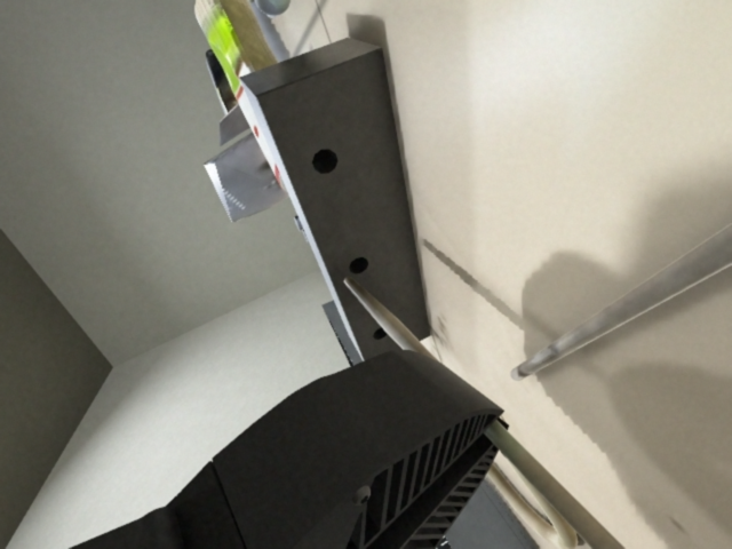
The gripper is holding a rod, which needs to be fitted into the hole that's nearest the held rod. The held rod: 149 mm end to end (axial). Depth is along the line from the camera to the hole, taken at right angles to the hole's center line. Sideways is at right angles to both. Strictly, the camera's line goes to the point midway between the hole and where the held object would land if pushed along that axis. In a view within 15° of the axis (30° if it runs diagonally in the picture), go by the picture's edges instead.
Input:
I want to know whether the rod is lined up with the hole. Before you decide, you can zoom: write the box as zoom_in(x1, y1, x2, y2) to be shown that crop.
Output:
zoom_in(280, 230, 400, 350)
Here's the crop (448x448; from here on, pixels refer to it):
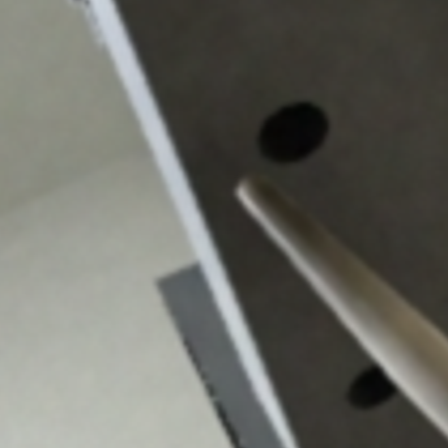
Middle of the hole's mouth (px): (293, 133)
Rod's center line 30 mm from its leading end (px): (381, 320)
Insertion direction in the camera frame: [-0.41, -0.57, 0.72]
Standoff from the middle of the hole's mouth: 0.0036 m
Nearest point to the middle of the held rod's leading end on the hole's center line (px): (305, 150)
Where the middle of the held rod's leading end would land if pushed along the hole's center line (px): (241, 170)
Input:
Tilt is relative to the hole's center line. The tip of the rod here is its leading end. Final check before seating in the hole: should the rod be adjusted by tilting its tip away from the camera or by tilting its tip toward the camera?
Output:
It should be adjusted by tilting its tip 5.1° toward the camera.
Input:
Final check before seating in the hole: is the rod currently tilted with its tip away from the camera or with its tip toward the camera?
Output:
It is tilted with its tip 5.1° away from the camera.
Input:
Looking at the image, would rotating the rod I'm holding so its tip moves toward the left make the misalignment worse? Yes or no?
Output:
Yes
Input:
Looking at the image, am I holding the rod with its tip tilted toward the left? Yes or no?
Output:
Yes
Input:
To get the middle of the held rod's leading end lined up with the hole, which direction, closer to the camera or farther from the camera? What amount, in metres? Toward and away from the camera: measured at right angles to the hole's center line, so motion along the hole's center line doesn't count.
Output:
Closer, 0.0003 m
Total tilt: 8.8°
